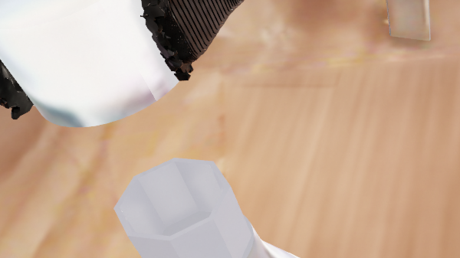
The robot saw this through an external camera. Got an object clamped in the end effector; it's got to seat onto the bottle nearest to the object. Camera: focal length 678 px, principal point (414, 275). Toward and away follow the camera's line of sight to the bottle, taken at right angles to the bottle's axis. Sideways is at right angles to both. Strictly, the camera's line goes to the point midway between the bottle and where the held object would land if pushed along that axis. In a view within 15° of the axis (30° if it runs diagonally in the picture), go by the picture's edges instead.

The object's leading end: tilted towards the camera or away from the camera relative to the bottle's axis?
towards
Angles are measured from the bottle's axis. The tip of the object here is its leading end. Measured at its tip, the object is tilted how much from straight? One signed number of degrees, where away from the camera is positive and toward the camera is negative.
-3°
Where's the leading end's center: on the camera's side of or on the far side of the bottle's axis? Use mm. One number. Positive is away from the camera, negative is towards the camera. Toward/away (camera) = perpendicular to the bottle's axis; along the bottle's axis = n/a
3.1
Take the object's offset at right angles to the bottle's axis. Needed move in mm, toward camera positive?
3.1 mm
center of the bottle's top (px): (173, 197)
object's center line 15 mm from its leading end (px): (79, 16)
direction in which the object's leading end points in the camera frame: [0.16, 0.61, 0.78]
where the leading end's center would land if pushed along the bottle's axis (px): (173, 188)
